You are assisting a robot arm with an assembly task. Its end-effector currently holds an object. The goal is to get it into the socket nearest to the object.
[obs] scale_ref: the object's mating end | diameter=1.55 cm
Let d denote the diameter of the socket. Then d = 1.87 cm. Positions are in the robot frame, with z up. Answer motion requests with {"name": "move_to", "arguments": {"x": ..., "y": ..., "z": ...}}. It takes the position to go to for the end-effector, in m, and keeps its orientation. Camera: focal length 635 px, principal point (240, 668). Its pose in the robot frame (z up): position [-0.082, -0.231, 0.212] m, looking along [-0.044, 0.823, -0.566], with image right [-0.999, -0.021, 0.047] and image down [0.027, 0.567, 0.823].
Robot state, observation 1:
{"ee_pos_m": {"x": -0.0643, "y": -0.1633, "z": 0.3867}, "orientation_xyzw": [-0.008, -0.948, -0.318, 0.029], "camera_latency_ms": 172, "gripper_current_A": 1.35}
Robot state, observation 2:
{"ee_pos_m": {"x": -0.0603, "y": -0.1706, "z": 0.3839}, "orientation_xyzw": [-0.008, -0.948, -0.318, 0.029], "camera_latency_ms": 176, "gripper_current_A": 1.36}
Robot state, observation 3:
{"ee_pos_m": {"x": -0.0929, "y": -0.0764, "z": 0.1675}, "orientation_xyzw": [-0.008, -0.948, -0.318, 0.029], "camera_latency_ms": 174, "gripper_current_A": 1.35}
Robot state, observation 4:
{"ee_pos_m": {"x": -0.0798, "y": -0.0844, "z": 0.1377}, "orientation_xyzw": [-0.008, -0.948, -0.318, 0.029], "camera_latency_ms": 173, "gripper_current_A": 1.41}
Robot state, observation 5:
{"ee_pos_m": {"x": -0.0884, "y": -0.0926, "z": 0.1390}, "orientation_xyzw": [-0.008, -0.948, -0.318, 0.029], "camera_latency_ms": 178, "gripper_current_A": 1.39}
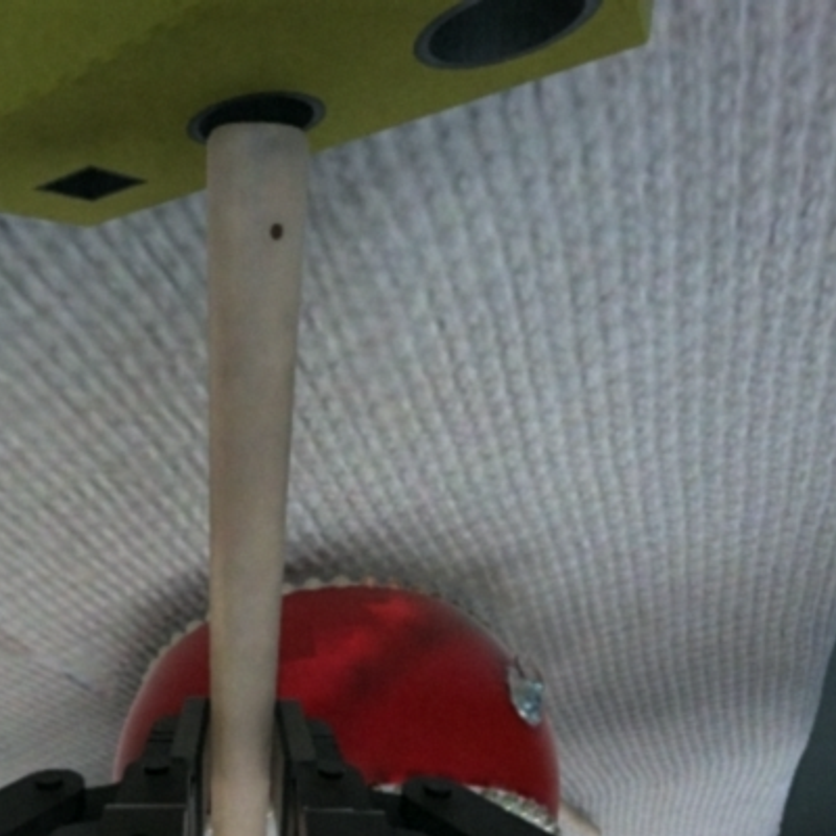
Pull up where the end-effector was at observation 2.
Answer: {"x": -0.0603, "y": -0.1706, "z": 0.3839}
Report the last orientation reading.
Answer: [-0.008, -0.948, -0.318, 0.029]
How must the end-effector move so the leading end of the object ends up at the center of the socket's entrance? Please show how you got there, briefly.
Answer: Now at {"x": -0.0884, "y": -0.0926, "z": 0.1390}
Move by {"x": -0.0003, "y": 0.0020, "z": -0.0095}
x: -0.0884 - 0.0003 = -0.0887
y: -0.0926 + 0.0020 = -0.0906
z: 0.1390 - 0.0095 = 0.1295
=> {"name": "move_to", "arguments": {"x": -0.0887, "y": -0.0906, "z": 0.1295}}
